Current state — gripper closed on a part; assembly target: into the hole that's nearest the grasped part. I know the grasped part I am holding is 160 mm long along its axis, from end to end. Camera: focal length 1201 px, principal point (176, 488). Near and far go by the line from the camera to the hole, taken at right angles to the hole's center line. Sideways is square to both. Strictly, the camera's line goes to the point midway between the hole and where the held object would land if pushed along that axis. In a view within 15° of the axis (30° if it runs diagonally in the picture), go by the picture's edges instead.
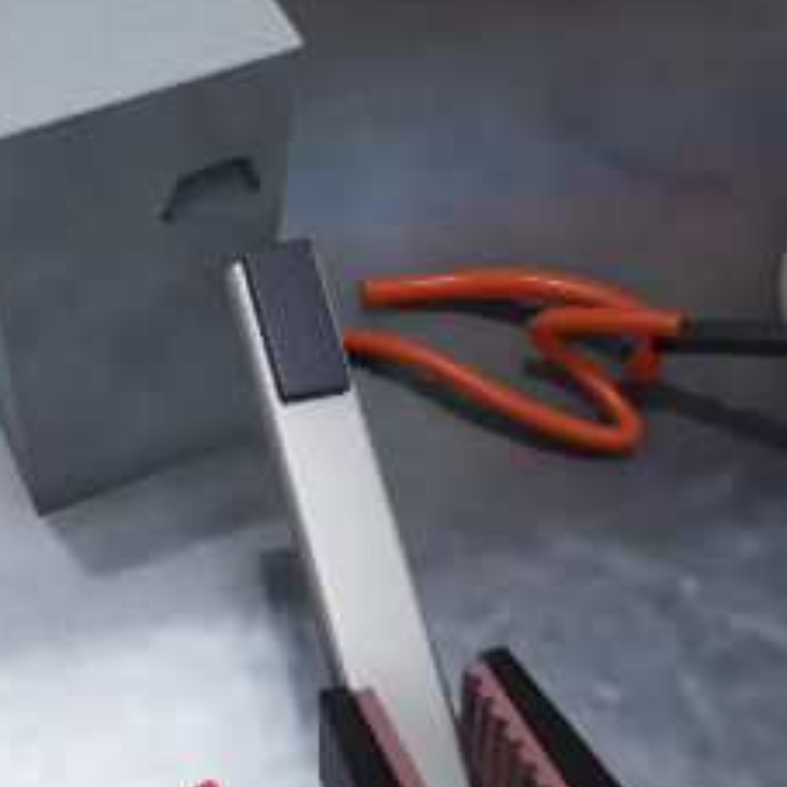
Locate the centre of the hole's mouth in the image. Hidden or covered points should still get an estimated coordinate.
(212, 189)
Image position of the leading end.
(270, 255)
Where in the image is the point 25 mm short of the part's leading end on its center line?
(307, 387)
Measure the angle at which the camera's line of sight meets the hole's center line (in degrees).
52.4°
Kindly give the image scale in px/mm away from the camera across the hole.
3.6
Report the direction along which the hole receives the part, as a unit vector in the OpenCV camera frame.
[-0.40, -0.80, 0.44]
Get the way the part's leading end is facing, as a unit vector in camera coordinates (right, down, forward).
[-0.22, -0.92, 0.32]
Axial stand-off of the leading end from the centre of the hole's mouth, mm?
14.1 mm
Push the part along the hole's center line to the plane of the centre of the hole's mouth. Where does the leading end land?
(235, 197)
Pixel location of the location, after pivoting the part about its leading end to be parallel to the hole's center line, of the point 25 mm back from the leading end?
(337, 367)
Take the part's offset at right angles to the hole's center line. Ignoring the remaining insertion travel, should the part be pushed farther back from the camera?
No.
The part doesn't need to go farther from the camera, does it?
No, it doesn't.
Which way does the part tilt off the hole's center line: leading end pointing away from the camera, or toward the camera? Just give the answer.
toward
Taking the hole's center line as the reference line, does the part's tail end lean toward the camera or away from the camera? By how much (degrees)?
away, 4.9°
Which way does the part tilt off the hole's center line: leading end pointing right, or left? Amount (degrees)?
right, 13.4°
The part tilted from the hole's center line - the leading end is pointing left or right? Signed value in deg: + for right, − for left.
+13.4
